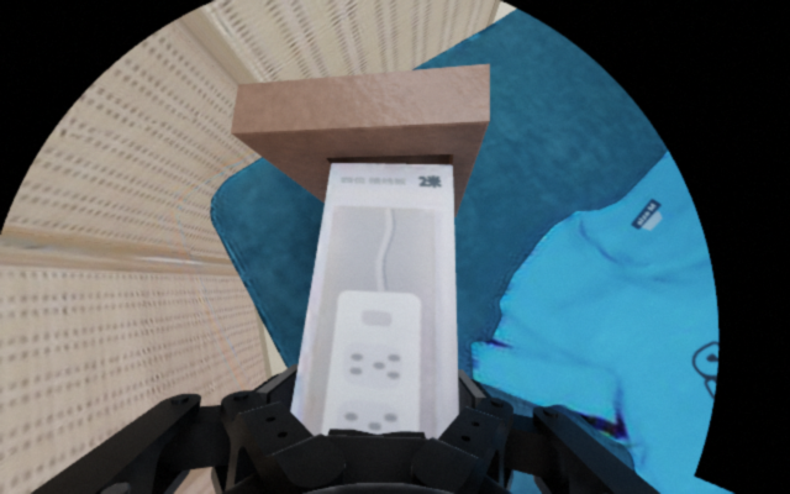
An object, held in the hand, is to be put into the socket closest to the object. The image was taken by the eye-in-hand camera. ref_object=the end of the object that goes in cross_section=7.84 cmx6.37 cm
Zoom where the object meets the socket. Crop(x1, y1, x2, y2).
crop(30, 14, 510, 494)
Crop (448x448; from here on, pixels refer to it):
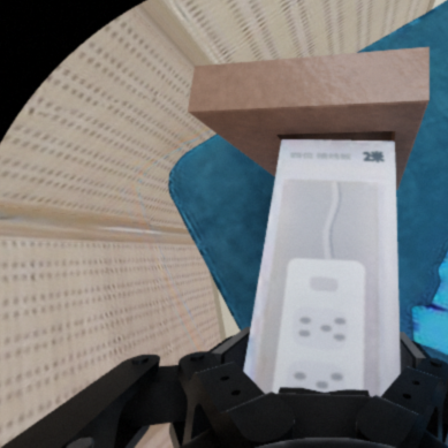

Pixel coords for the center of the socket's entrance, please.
[340, 153]

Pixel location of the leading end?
[339, 164]

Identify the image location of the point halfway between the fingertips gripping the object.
[324, 342]

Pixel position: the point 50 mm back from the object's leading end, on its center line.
[335, 222]

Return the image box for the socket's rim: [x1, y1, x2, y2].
[275, 131, 395, 168]

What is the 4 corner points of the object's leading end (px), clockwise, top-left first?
[281, 138], [395, 139], [383, 183], [300, 181]

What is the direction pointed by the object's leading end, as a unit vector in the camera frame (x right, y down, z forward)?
[0.06, -0.95, 0.32]

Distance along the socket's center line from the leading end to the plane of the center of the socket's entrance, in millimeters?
9.5 mm

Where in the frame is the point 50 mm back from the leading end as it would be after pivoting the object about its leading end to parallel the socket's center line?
[336, 225]

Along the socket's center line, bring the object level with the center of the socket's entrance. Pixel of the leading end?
[340, 153]

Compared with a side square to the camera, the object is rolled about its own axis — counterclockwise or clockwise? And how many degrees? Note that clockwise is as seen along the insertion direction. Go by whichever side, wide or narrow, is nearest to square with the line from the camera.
counterclockwise, 5°

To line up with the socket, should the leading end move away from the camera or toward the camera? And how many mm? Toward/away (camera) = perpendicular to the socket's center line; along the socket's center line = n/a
Unclear from this view: probably between 7.0 mm toward and 3.0 mm away. I'd look again from closer, or from another side.

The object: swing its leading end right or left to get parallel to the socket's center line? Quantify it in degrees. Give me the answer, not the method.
left, 1°

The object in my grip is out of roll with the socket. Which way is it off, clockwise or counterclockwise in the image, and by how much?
Clockwise, by 5°.

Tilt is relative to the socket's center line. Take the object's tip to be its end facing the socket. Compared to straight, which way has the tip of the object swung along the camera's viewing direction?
Away from the camera

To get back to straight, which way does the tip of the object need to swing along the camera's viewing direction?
Toward the camera

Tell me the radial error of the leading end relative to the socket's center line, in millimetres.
1.2 mm
